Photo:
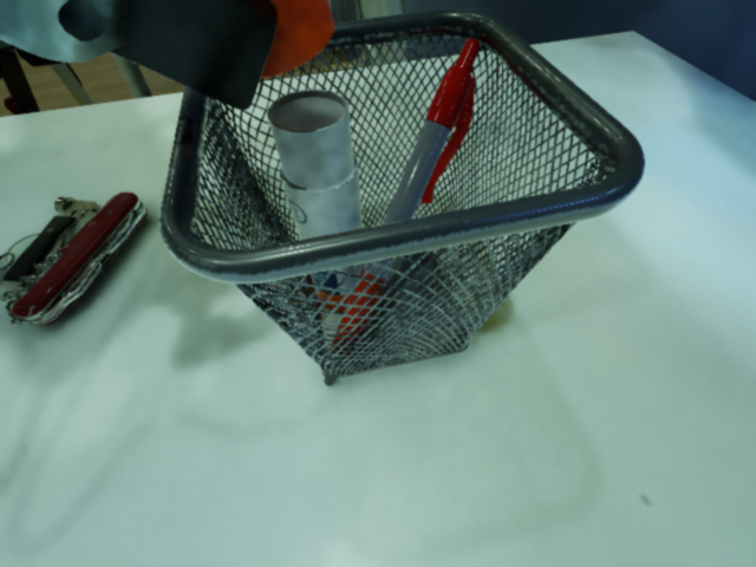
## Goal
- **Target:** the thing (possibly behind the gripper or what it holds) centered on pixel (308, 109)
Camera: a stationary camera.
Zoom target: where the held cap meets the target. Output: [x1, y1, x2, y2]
[190, 0, 440, 250]
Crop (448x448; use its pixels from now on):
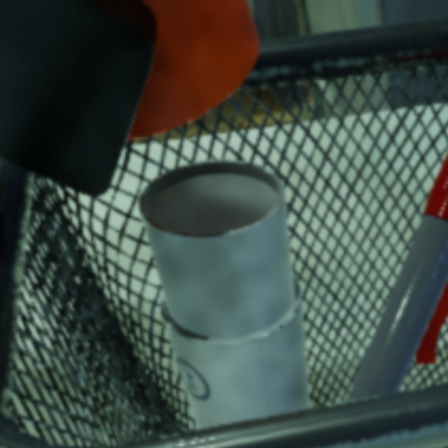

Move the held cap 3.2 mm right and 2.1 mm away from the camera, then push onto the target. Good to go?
No. Swing the held cap's rear end 13 deg right and 5 deg away from the camera, pivoting on its lower end. Then make that move, and slide it straight on.

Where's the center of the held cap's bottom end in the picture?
(164, 75)

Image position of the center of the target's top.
(212, 195)

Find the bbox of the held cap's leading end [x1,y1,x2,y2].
[72, 16, 260, 141]

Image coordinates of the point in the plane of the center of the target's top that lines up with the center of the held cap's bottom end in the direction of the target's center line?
(193, 204)

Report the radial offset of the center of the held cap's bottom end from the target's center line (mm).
3.8 mm
